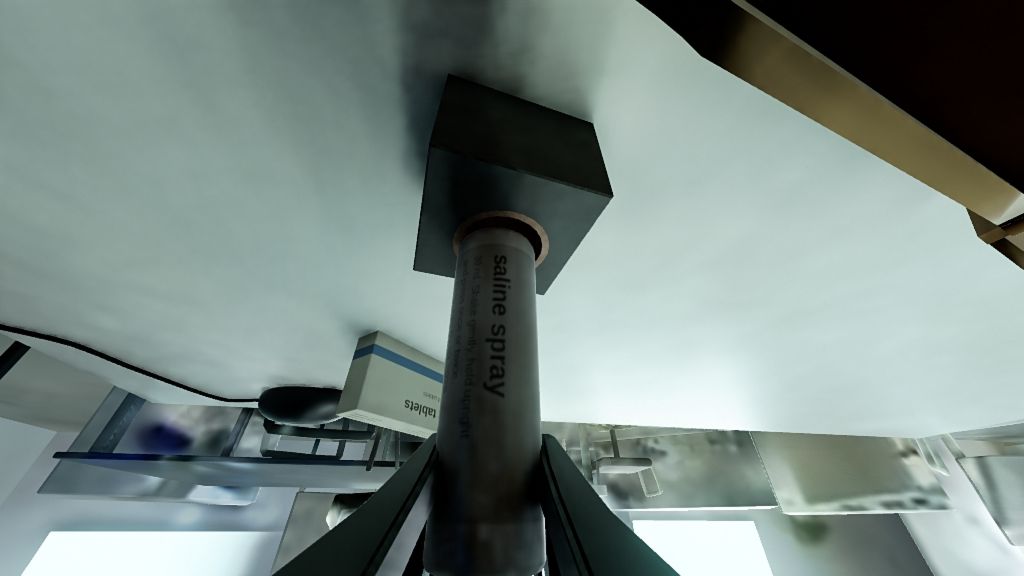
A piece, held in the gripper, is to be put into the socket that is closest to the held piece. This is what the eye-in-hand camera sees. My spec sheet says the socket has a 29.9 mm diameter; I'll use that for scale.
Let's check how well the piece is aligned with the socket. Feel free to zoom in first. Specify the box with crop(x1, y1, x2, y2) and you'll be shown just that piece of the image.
crop(210, 86, 700, 576)
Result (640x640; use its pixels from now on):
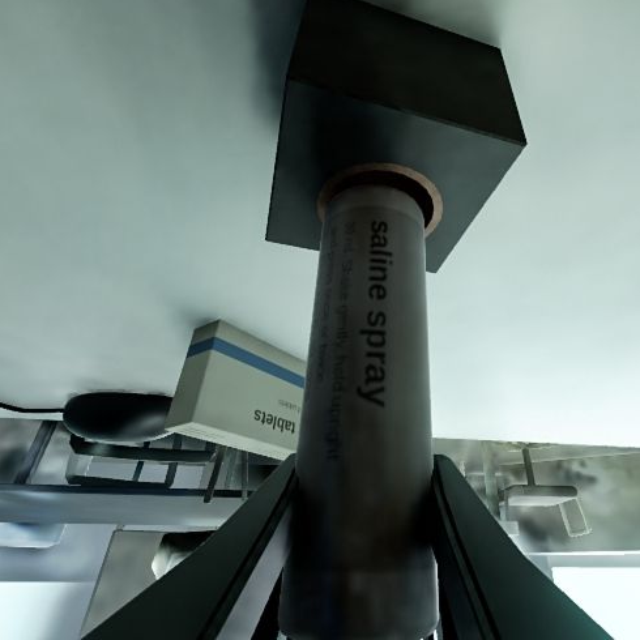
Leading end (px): [374, 214]
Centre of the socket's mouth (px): [380, 211]
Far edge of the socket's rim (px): [378, 245]
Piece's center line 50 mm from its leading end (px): [367, 397]
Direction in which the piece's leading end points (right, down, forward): [0.01, -0.85, 0.52]
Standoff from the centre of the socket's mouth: 1 mm
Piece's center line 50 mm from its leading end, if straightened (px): [367, 391]
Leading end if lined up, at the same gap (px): [380, 214]
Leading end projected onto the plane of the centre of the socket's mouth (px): [374, 211]

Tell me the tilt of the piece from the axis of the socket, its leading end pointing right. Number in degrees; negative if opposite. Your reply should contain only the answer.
0

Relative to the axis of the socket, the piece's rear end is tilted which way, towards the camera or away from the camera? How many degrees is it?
Away, 5 deg

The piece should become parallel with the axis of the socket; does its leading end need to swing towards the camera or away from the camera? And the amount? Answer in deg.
Away, 5 deg

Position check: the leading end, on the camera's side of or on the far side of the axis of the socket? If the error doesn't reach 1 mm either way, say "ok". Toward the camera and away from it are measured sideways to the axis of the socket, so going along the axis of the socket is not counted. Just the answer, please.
ok
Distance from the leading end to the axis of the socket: 2 mm
